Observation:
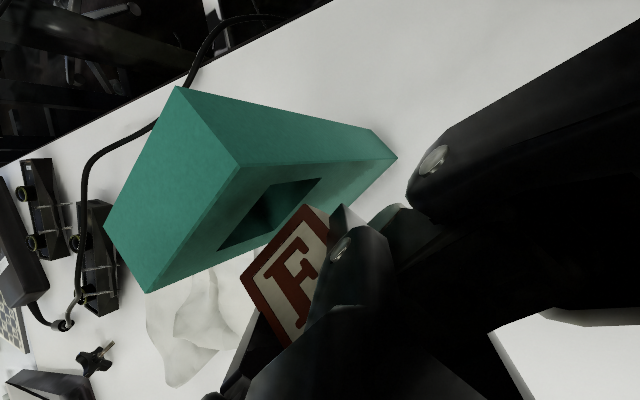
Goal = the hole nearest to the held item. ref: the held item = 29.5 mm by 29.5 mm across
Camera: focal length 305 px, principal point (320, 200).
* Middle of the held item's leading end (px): (298, 247)
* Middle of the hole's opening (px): (272, 212)
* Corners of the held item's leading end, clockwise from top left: (304, 201), (347, 222), (293, 281), (237, 277)
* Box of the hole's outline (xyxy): [215, 177, 322, 252]
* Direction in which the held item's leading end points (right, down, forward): [-0.59, -0.62, 0.52]
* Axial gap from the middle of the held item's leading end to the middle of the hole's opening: 14.5 mm
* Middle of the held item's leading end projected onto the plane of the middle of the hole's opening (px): (271, 213)
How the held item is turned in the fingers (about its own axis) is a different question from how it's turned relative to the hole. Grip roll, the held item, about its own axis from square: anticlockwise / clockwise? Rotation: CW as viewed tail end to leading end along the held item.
Clockwise
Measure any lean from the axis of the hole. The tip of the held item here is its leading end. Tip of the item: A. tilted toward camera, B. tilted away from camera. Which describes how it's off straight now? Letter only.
B
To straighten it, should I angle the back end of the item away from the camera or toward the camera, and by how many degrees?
Away from the camera, 19 degrees
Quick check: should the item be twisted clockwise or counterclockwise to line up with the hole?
counterclockwise
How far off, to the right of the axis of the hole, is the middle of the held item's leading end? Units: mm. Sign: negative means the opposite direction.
-0.6
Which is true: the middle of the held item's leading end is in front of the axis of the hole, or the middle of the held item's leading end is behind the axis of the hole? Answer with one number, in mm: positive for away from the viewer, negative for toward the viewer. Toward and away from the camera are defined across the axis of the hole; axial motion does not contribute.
0.1
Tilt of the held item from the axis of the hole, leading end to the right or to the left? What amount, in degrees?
0 deg
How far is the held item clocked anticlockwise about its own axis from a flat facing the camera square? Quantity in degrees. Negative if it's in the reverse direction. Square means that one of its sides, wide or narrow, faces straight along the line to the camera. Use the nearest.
20
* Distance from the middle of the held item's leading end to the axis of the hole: 0.6 mm
